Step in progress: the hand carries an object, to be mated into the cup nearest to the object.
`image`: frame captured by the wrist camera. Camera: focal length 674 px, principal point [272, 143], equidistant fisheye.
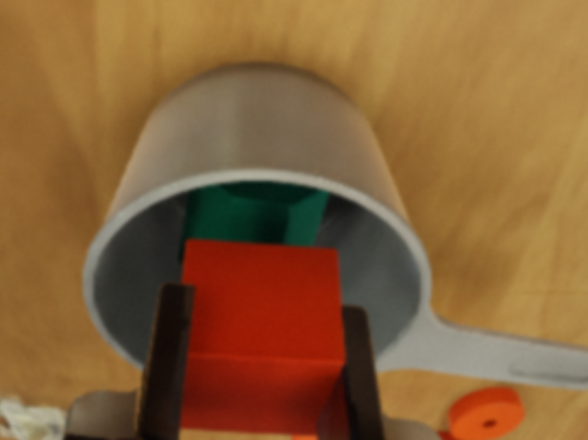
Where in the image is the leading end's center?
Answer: [257, 284]
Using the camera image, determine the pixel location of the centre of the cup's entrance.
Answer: [257, 308]
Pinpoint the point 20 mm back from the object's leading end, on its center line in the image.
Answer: [256, 351]
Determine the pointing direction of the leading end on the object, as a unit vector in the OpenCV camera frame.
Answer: [-0.01, -0.57, 0.82]
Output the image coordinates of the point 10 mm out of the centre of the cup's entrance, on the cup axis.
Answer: [256, 340]
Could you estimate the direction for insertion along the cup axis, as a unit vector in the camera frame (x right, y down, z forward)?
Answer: [-0.01, -0.58, 0.81]
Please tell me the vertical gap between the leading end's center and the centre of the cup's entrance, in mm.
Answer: 1.1
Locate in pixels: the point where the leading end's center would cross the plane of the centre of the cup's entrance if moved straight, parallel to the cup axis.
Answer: [257, 281]
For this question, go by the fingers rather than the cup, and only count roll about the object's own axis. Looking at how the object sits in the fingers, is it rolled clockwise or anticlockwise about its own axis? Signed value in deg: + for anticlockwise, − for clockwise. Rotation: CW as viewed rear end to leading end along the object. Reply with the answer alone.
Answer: 5
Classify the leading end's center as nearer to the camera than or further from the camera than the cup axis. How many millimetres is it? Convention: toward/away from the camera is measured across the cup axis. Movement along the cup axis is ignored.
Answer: 10.1 mm nearer
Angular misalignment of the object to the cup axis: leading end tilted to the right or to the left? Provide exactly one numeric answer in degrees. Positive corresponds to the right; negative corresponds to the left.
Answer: 0
